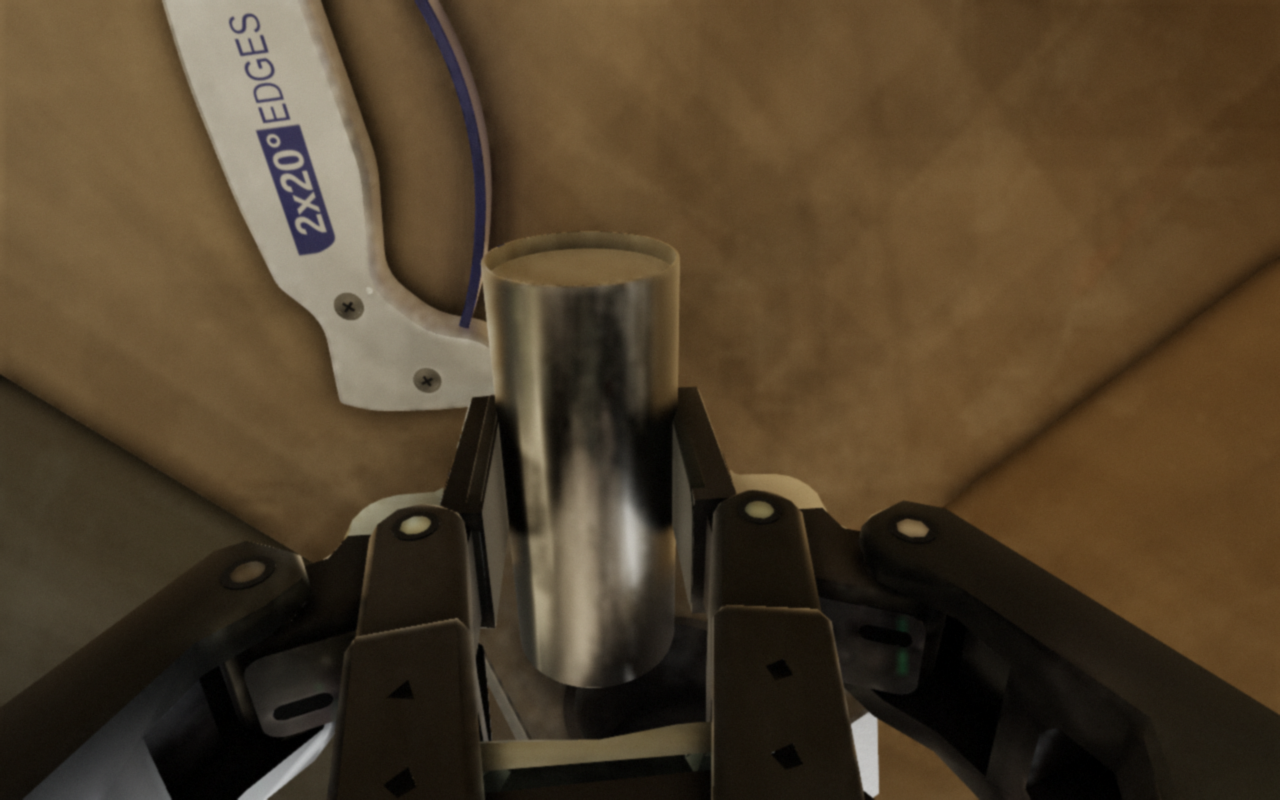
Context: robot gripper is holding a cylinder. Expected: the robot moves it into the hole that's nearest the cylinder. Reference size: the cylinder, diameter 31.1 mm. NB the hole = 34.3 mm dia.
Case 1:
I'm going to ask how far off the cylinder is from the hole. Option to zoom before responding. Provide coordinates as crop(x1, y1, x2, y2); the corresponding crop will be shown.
crop(130, 30, 900, 800)
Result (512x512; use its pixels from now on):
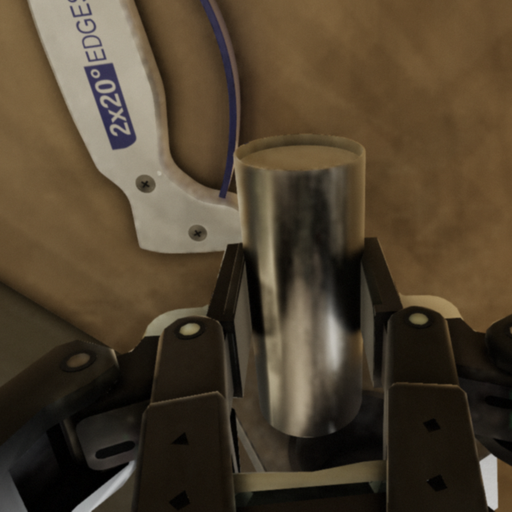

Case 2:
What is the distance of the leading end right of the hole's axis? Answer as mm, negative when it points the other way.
-9.3

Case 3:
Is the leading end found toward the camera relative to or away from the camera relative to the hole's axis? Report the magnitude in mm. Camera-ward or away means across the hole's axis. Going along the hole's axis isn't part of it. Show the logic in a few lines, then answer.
Leading end at (310, 397), hole at (353, 438)
Gap along the axis ≈ 7.5 mm
Pushed straight in, it lands at (315, 415)
Its miss has a component of 32.7 px away from the camera
Scale that way ≈ 2.56 px/mm
Offset = 32.7 / 2.56 = 12.8 mm
=> away, 12.8 mm

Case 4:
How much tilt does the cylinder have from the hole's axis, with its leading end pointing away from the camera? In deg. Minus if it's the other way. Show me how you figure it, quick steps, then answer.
If it were straight, the cylinder would be seen about 46° from end-on
It's seen about 47° from end-on
Its rear end leans 47 - 46 = 1° away from the camera, so its leading end points toward the camera
=> -1

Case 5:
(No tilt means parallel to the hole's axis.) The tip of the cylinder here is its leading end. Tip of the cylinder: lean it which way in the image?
Right

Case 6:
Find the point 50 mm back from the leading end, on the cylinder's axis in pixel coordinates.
(304, 253)

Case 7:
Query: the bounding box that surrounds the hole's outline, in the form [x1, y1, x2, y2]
[295, 395, 411, 492]

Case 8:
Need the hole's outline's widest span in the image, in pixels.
118 px

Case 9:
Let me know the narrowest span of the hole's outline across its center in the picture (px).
95 px

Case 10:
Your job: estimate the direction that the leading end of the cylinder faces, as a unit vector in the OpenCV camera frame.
[0.01, 0.89, 0.45]

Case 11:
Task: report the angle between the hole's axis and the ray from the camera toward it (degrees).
41 deg

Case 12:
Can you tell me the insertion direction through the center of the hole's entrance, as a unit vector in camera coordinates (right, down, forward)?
[0.16, 0.87, 0.47]
